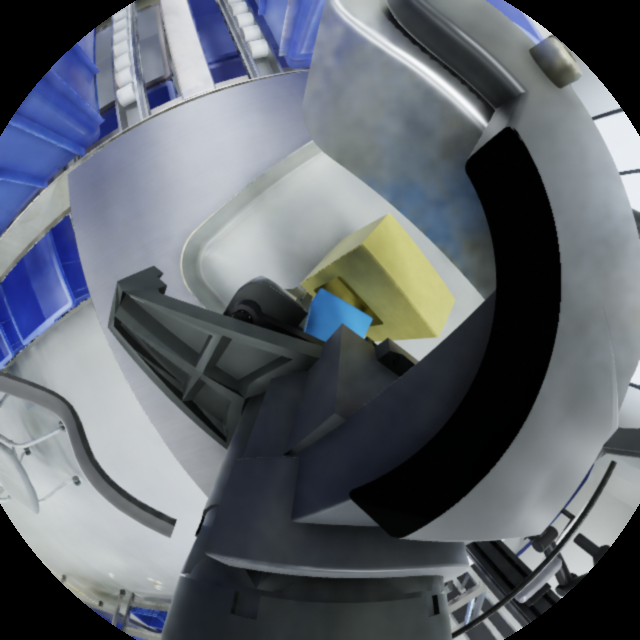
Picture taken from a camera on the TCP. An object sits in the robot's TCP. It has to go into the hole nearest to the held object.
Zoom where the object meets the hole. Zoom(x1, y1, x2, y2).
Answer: zoom(300, 250, 440, 390)
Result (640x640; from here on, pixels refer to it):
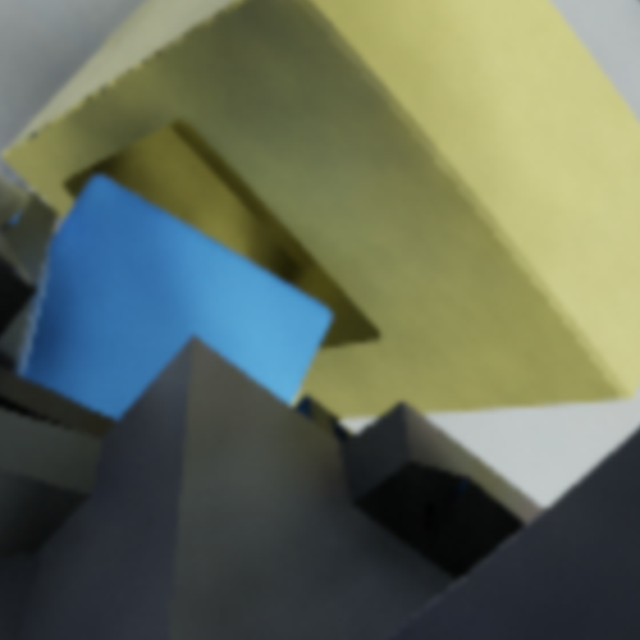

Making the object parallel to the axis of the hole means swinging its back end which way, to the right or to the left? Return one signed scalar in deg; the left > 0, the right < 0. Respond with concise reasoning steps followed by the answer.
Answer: Leading end at (183, 286)
20 mm back along its center line: (121, 399)
If it were straight, that would be at (103, 388)
The difference has a component of 20.5 px to the right
At about 7.19 px/mm, that's 20.5 / 7.19 = 2.9 mm
Its back end leans asin(2.9 / 20) = 8° that way, so its leading end points to the left
Final answer: 8

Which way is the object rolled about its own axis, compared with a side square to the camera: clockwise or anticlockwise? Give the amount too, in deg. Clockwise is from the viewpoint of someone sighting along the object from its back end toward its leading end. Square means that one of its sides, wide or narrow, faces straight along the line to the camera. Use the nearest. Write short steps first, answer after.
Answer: Across its leading end, its midline runs from (73, 222) to (293, 350)
Square to the camera, that would run from (72, 225) to (295, 348)
So it's rolled about 3° clockwise
Final answer: Clockwise, 3°

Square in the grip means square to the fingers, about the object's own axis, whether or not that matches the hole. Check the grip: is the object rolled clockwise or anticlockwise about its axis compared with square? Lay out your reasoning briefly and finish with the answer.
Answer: Across its leading end, its midline runs from (73, 222) to (293, 350)
Square in the fingers, that would run from (81, 211) to (280, 357)
So it's rolled about 13° anticlockwise
Final answer: Anticlockwise

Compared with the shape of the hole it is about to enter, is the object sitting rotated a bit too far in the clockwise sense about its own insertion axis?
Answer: No

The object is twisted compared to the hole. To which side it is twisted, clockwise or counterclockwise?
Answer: Counterclockwise
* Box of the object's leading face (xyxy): [53, 166, 339, 385]
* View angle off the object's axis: 63°
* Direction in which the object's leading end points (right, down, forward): [0.47, -0.79, 0.39]
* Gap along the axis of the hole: 6.8 mm
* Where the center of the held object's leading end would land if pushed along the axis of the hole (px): (209, 253)
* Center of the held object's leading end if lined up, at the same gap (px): (186, 288)
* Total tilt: 8°
